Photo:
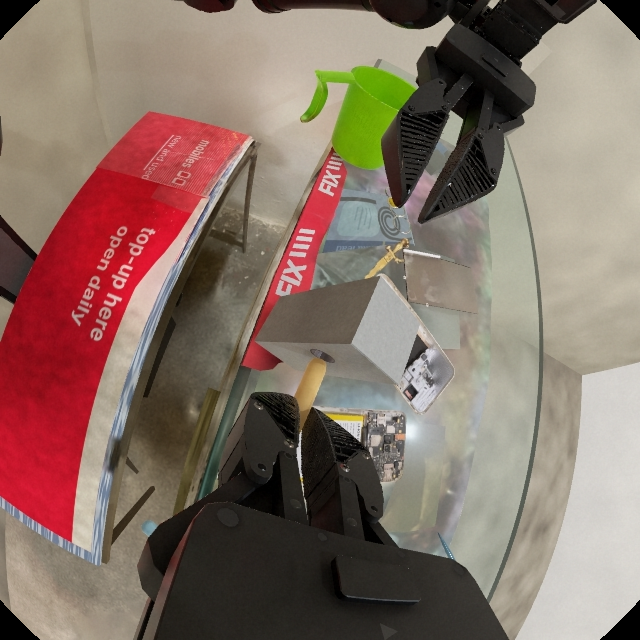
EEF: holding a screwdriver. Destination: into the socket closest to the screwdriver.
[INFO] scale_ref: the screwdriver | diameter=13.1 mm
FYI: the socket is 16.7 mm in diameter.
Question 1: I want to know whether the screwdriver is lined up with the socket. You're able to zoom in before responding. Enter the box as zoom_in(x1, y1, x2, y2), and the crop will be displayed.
zoom_in(260, 320, 370, 430)
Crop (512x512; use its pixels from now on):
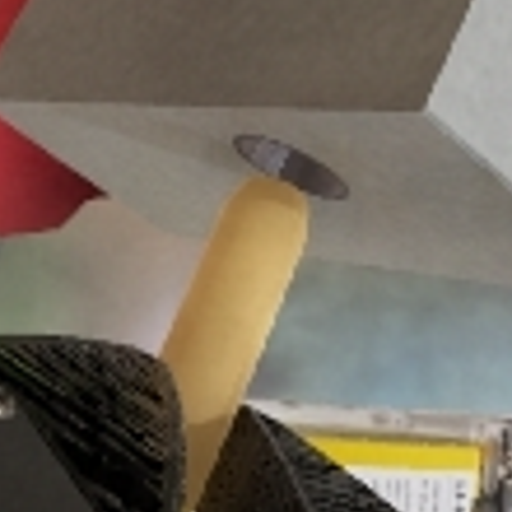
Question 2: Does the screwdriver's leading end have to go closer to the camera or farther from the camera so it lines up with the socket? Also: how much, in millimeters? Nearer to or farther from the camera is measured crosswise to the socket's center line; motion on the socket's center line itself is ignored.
Can't tell exactly from this view: somewhere between 11.0 mm closer and 0.0 mm. A closer look or another angle would help.
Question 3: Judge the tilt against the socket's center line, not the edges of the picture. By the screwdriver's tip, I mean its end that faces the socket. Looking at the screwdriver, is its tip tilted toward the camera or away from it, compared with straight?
away
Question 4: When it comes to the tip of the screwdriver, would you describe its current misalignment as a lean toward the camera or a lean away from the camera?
Away
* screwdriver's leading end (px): (276, 194)
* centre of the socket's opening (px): (291, 167)
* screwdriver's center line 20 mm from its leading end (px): (228, 310)
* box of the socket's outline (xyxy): [240, 138, 342, 196]
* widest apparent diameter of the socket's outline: 113 px
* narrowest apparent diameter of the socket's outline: 32 px
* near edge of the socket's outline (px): (298, 152)
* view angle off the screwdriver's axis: 63°
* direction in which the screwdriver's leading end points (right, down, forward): [0.34, -0.75, 0.57]
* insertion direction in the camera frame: [0.42, -0.82, 0.38]
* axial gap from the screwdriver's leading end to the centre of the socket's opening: 3.8 mm
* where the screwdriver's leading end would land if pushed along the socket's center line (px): (287, 172)
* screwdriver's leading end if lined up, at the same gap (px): (280, 190)
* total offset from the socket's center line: 3.0 mm
